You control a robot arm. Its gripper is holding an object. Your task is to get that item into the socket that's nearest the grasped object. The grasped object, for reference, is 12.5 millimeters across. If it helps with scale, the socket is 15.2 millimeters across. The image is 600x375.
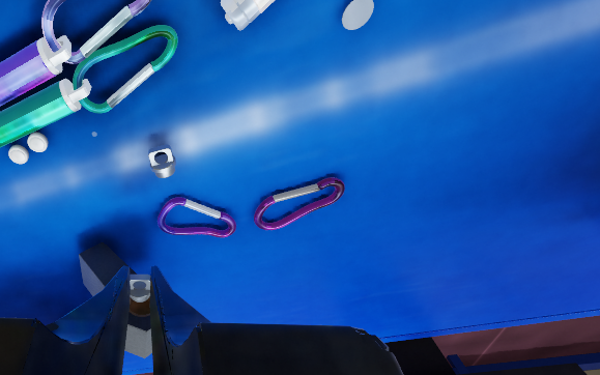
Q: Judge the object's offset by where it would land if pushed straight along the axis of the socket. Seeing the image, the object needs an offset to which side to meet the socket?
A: The right
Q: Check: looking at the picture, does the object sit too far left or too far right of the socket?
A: Too far left
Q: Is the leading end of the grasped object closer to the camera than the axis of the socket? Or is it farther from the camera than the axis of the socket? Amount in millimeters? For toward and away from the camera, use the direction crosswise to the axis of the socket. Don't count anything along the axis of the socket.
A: Closer, 4.3 mm
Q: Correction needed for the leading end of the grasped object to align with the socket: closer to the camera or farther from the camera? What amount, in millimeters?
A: Farther, 4.3 mm
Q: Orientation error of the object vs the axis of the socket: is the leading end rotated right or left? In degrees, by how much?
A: Right, 2 deg
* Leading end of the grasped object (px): [139, 294]
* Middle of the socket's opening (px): [141, 302]
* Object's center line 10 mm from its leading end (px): [139, 281]
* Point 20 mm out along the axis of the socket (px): [143, 279]
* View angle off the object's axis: 36 deg
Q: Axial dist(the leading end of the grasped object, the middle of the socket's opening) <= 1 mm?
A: No
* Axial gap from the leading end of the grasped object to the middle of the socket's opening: 13.4 mm
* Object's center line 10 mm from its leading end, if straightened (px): [140, 282]
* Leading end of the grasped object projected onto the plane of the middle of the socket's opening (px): [139, 309]
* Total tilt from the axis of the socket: 2 deg
